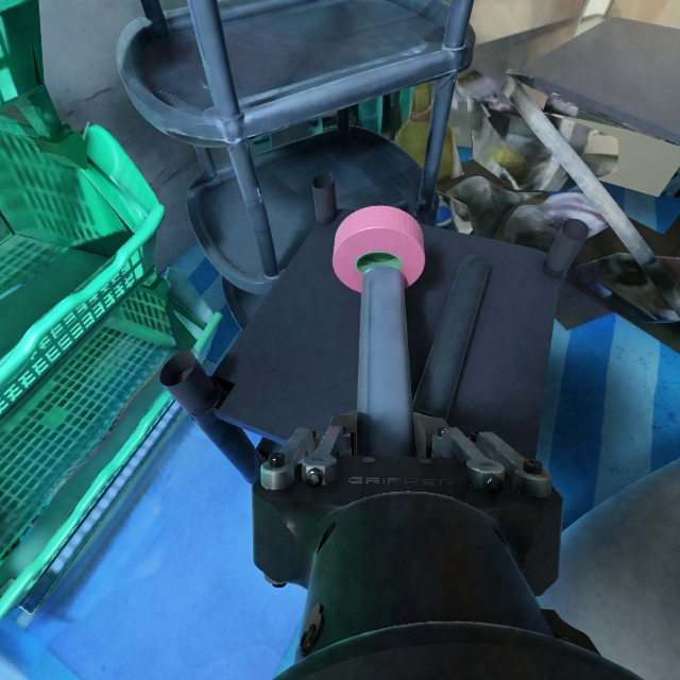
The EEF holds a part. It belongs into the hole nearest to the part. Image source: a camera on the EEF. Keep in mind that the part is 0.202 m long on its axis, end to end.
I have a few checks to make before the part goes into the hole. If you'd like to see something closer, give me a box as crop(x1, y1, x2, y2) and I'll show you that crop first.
crop(310, 200, 540, 430)
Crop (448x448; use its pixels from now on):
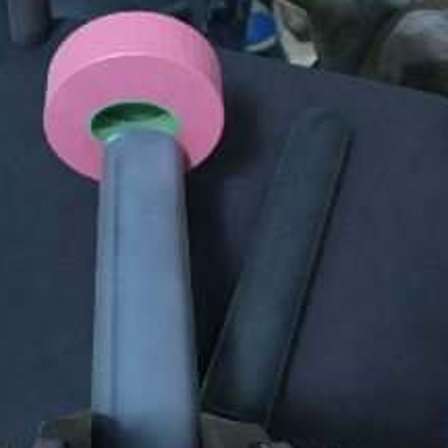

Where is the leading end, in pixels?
[140, 151]

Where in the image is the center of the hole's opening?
[132, 126]

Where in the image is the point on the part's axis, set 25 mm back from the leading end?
[141, 190]

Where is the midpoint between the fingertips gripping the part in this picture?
[143, 418]

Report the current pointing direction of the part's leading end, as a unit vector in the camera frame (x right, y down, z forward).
[0.07, -0.72, 0.69]

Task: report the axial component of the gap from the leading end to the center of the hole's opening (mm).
4.5

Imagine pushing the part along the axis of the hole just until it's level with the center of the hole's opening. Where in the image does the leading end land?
[140, 144]

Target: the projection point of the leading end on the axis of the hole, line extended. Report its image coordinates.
[132, 134]

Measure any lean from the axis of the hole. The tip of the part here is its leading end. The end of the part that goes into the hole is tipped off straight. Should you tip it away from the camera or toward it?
toward

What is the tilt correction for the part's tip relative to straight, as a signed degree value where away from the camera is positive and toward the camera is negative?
-9°

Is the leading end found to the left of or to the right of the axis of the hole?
Right

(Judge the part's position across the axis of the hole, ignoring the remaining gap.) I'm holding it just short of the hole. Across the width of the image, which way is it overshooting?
To the right.

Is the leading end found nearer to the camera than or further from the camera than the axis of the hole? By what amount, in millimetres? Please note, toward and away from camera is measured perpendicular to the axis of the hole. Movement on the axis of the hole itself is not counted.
10.4 mm further

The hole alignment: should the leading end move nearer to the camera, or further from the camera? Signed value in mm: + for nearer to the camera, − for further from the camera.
+10.4
